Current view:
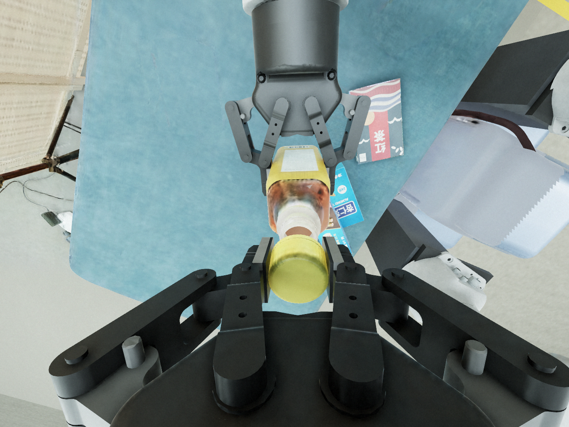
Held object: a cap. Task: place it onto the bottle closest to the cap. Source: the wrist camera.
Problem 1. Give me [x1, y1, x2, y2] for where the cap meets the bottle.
[260, 180, 400, 320]
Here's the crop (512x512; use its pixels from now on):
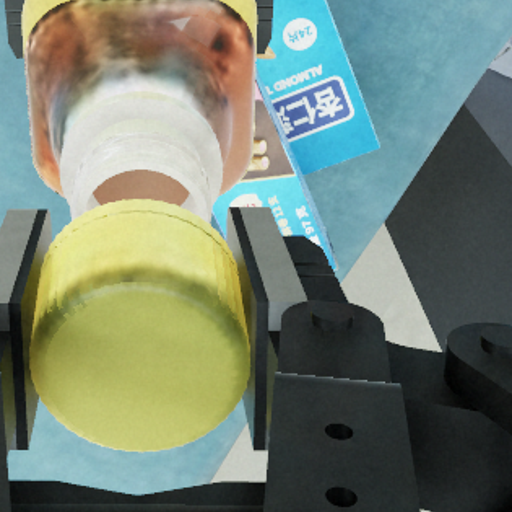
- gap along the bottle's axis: 28.8 mm
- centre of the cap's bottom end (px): (138, 282)
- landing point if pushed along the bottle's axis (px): (139, 192)
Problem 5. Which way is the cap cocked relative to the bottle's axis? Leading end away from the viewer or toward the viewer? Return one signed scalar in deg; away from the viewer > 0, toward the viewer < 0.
0
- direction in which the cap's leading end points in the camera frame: [0.04, -0.42, 0.90]
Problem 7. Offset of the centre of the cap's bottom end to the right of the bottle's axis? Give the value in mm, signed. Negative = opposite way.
-0.4
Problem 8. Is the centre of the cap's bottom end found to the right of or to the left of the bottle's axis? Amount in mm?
left, 0.4 mm
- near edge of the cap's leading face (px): (139, 196)
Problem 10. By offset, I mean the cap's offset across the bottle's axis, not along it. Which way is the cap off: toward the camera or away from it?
Toward the camera, 6.0 mm.
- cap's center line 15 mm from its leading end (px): (139, 343)
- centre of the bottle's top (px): (141, 220)
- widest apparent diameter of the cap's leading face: 198 px
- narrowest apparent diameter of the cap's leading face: 165 px
